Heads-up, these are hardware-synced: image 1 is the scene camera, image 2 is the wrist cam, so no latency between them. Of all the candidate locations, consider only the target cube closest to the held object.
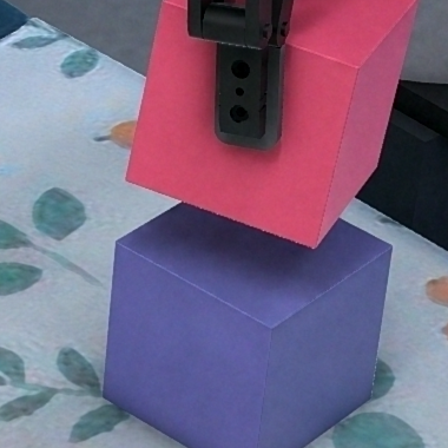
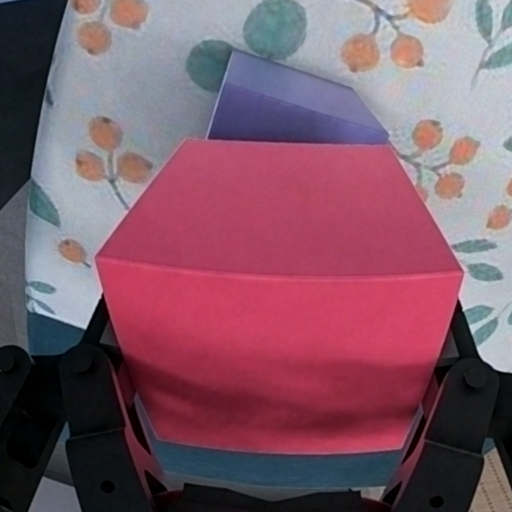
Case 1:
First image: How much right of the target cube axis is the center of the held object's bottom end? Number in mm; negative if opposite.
-3.6
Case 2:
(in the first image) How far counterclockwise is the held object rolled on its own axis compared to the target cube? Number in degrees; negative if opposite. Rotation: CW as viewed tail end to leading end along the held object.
18
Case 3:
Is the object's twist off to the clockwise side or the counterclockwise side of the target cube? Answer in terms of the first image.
counterclockwise
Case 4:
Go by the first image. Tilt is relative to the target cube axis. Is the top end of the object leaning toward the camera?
No
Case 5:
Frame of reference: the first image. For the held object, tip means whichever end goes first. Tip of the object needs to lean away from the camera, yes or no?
Yes
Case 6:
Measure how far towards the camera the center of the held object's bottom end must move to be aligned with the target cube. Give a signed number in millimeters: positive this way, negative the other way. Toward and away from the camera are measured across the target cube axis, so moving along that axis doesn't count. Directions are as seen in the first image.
1.6
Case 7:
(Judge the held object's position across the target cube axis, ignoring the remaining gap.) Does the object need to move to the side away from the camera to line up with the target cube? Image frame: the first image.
No
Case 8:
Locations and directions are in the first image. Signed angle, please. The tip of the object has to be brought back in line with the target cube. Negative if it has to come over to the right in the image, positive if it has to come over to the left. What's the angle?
-5°
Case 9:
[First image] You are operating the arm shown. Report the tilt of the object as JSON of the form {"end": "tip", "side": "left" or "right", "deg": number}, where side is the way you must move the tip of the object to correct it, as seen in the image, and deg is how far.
{"end": "tip", "side": "right", "deg": 5}
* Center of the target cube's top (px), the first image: (255, 242)
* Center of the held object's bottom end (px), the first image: (253, 174)
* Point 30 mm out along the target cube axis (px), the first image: (264, 172)
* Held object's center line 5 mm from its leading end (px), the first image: (256, 162)
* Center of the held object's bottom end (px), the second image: (285, 232)
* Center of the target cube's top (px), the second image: (282, 186)
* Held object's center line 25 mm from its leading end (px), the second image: (282, 274)
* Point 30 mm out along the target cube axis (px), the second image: (287, 227)
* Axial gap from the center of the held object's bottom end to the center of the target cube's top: 27.5 mm
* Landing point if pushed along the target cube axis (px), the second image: (280, 194)
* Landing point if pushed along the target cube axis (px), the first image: (245, 238)
